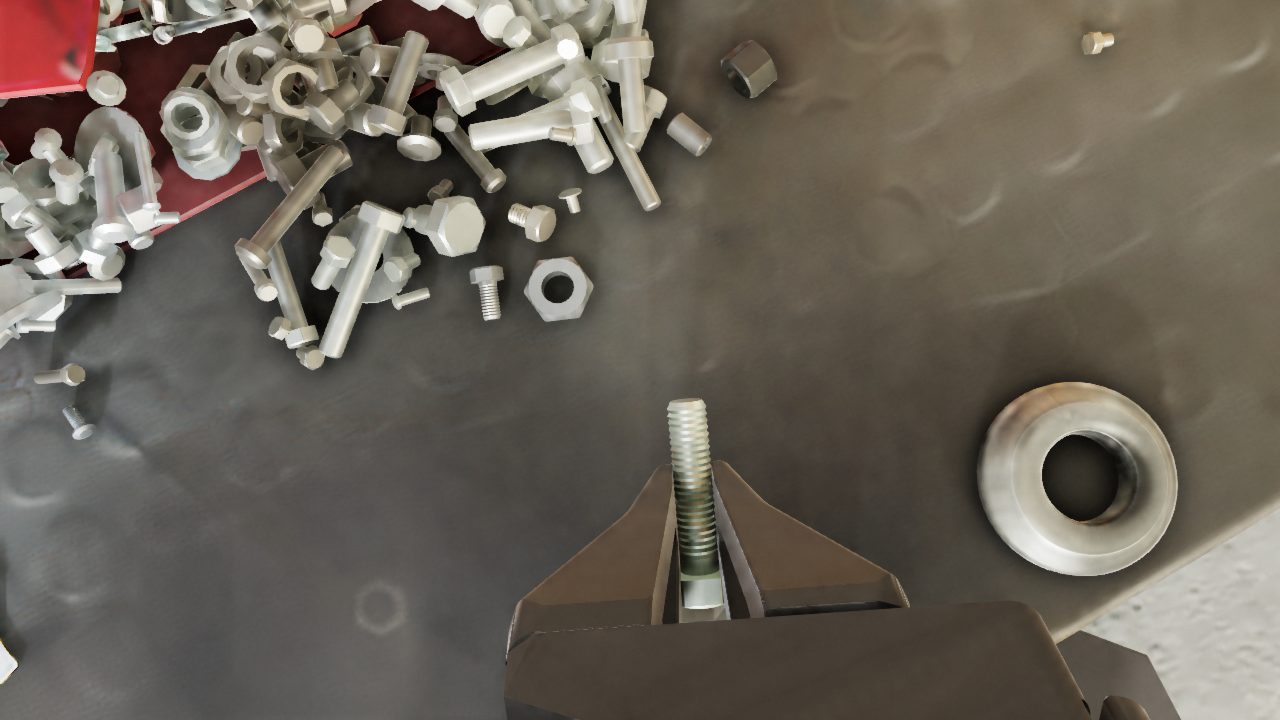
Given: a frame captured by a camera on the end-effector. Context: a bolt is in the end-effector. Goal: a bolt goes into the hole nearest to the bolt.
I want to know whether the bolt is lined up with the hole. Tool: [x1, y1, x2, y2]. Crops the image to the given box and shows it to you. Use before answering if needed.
[590, 310, 920, 640]
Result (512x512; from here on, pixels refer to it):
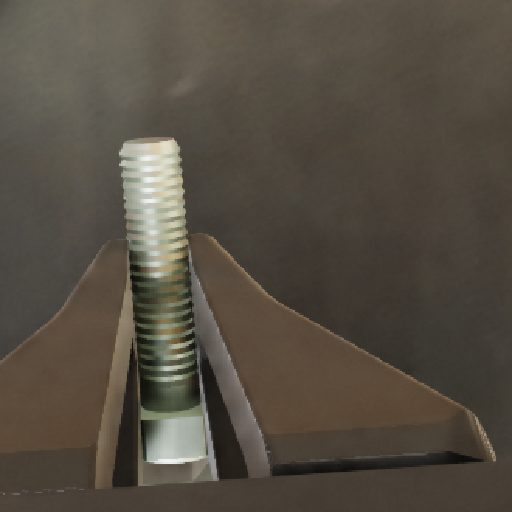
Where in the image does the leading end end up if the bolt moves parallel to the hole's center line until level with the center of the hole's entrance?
(176, 464)
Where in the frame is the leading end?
(175, 447)
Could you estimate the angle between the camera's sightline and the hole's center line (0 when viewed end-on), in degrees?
54
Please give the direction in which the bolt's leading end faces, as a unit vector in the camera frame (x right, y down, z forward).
[0.09, 0.99, 0.07]
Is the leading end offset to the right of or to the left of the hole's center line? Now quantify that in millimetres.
2 mm right
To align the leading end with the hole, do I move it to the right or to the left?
Left
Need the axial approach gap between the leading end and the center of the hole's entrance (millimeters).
3
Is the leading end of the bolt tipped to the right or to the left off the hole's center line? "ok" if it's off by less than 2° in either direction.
ok
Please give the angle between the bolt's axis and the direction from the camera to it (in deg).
71
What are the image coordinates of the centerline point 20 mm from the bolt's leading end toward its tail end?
(163, 305)
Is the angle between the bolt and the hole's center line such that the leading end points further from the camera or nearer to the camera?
Nearer
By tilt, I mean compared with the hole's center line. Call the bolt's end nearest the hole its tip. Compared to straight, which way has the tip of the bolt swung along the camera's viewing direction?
Toward the camera
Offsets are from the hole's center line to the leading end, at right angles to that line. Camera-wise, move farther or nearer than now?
Farther
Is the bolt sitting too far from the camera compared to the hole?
No
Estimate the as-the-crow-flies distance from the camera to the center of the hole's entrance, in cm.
20.9 cm
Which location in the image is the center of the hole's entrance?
(160, 449)
